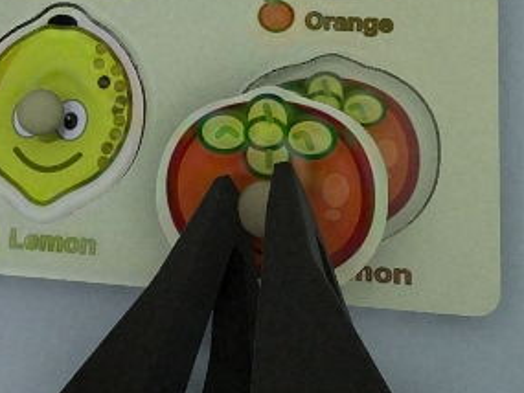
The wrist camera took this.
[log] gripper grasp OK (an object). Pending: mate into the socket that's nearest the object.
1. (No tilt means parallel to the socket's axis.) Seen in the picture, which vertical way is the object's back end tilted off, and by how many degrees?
Down, 6°
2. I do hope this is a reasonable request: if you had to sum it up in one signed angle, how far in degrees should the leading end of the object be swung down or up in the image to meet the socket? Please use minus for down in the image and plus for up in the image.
-6°
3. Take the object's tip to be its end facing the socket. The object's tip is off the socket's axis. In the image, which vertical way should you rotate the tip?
Down
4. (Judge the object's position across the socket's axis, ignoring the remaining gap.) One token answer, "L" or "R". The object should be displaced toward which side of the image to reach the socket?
R
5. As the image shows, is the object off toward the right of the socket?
No
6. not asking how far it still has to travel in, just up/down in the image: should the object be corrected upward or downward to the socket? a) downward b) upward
b
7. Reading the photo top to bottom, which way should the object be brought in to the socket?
Toward the top
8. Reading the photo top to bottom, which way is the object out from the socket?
Toward the bottom
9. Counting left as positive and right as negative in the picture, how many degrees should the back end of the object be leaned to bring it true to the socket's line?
-11°
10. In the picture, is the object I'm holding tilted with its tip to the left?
No
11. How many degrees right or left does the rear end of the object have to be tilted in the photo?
11° right.
